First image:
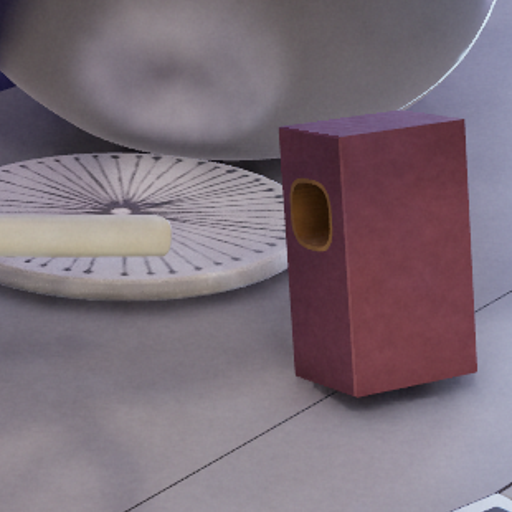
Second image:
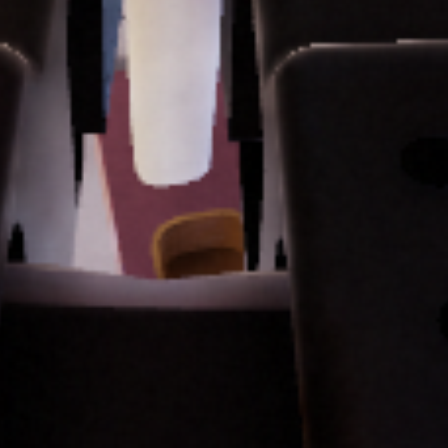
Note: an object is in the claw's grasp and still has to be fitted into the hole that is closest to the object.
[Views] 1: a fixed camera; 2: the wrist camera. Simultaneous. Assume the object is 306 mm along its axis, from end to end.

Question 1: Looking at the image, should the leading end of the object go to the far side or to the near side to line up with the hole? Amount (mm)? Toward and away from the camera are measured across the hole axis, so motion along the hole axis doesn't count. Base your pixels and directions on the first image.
7 mm to the far side

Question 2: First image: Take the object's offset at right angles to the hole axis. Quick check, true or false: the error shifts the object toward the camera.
True
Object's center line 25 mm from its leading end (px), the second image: (171, 94)
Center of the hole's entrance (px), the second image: (207, 253)
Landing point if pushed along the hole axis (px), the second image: (174, 269)

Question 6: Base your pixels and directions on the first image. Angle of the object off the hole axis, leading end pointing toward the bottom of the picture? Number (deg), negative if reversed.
7

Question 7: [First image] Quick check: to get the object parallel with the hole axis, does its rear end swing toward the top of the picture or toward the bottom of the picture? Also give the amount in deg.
7° down
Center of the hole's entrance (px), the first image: (310, 214)
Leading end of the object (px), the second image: (171, 159)
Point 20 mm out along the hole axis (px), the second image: (208, 204)
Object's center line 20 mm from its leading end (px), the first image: (81, 238)
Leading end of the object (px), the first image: (162, 235)

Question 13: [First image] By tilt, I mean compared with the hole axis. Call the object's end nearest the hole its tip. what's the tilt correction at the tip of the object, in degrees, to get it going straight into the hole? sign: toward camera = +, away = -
+2°

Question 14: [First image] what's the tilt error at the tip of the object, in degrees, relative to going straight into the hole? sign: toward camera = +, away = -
-2°
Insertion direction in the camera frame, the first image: [0.86, -0.16, 0.48]

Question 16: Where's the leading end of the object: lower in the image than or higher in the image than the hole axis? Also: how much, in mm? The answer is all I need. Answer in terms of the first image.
1 mm higher
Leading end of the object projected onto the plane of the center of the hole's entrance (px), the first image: (323, 209)
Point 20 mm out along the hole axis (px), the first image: (235, 226)
